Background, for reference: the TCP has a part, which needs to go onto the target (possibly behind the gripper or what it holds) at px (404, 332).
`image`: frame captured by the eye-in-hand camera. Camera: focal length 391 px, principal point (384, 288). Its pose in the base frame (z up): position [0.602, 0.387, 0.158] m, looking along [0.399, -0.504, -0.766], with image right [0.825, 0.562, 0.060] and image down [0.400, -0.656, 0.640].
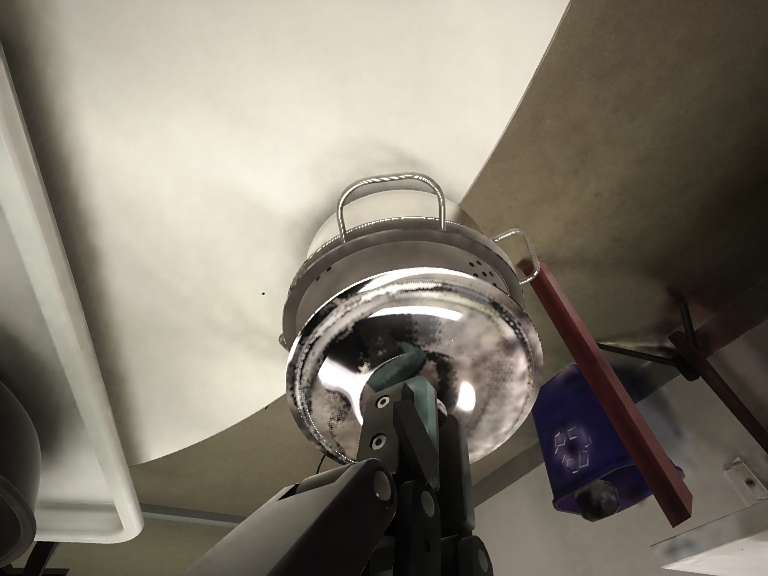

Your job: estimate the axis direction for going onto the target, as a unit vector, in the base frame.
[0.00, 0.00, -1.00]
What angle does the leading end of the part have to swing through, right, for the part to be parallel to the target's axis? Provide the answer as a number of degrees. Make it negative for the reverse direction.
+2.3
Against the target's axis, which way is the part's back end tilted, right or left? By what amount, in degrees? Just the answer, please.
2.3° right
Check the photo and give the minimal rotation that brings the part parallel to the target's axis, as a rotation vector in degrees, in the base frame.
[12, 8, 0]
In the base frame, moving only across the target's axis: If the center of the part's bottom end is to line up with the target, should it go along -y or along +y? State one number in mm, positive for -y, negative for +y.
-3
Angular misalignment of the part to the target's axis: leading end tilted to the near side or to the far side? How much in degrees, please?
14.8° to the far side
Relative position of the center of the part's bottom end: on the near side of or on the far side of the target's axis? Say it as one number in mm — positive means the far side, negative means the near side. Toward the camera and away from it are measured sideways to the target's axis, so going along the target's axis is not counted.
+5
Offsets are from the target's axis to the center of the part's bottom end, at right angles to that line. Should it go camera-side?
Yes.
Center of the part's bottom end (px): (415, 385)
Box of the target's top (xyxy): [281, 229, 524, 402]
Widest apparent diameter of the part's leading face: 258 px
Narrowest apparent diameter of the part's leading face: 206 px
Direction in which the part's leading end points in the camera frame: [-0.06, -0.42, 0.91]
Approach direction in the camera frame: [-0.06, -0.64, 0.77]
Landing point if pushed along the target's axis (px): (408, 339)
